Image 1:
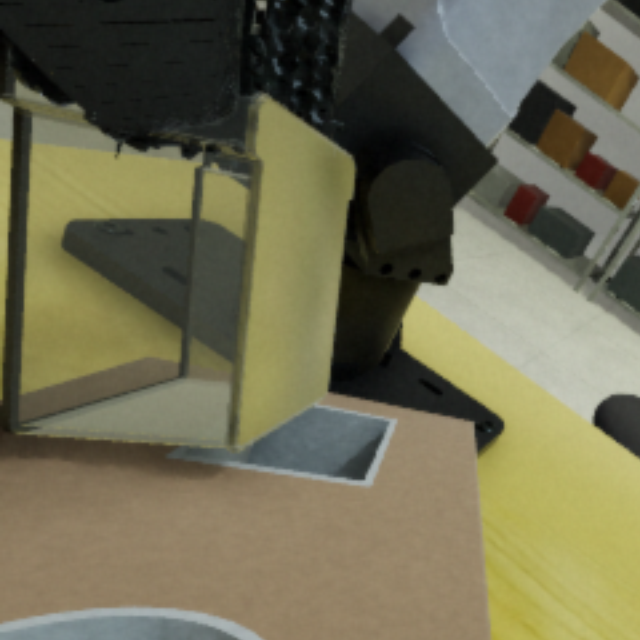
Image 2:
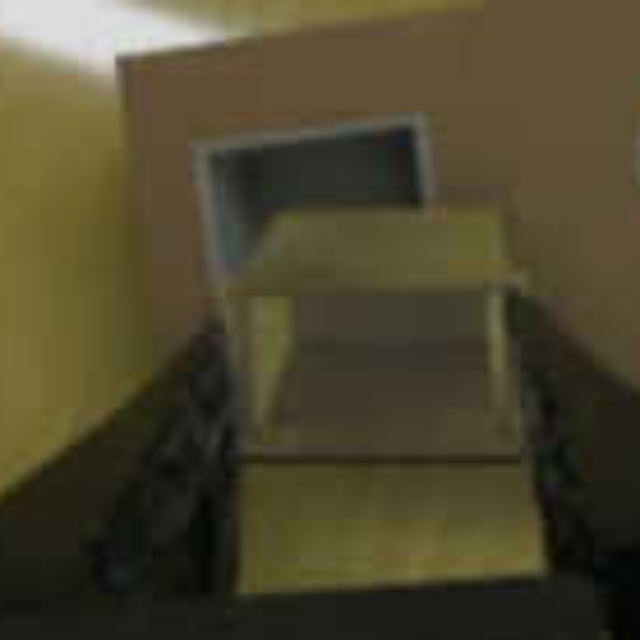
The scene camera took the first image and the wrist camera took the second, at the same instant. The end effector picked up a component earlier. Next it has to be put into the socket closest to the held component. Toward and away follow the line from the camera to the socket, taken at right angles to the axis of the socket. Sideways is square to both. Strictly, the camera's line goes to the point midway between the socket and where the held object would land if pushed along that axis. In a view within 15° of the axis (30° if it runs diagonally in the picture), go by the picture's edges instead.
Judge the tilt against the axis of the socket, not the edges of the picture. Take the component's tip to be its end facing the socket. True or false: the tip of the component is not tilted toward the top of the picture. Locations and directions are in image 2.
False
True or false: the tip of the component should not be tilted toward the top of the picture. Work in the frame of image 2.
True
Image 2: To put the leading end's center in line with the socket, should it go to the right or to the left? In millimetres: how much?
Left, 15 mm
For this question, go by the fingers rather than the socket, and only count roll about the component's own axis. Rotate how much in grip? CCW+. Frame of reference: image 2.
+5°
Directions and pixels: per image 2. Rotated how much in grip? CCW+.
-5°
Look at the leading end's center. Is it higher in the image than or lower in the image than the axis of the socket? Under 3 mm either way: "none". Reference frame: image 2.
Lower
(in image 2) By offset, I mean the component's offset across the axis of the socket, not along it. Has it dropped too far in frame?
Yes
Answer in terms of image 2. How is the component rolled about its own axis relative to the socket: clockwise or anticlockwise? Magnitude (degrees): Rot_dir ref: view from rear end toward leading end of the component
Clockwise, 6 degrees
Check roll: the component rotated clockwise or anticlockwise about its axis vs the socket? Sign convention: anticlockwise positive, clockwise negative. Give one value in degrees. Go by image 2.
-6
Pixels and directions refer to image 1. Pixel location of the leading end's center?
[203, 415]
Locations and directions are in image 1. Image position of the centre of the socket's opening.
[308, 434]
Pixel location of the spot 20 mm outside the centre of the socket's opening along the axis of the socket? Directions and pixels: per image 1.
[333, 348]
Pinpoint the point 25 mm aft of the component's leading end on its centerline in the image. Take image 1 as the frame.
[214, 282]
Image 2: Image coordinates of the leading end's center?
[390, 275]
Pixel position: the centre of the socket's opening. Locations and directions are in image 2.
[318, 207]
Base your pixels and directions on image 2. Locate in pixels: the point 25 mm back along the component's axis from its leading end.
[384, 314]
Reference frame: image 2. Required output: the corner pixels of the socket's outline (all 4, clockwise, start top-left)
[205, 152], [413, 123], [432, 263], [224, 288]
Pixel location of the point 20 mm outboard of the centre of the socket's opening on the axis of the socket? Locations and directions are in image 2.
[305, 215]
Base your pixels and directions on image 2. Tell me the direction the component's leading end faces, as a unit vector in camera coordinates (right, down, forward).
[0.12, -0.17, 0.98]
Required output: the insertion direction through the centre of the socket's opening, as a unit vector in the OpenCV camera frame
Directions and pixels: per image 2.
[0.13, -0.03, 0.99]
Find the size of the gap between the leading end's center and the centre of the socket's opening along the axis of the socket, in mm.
5 mm
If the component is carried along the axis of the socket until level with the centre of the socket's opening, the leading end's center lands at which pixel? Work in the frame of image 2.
[391, 272]
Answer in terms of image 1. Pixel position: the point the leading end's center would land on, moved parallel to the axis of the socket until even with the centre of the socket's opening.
[196, 438]
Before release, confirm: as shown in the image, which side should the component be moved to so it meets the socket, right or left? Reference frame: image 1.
Right
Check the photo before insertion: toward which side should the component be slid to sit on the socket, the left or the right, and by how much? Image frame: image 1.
The right, 17 mm
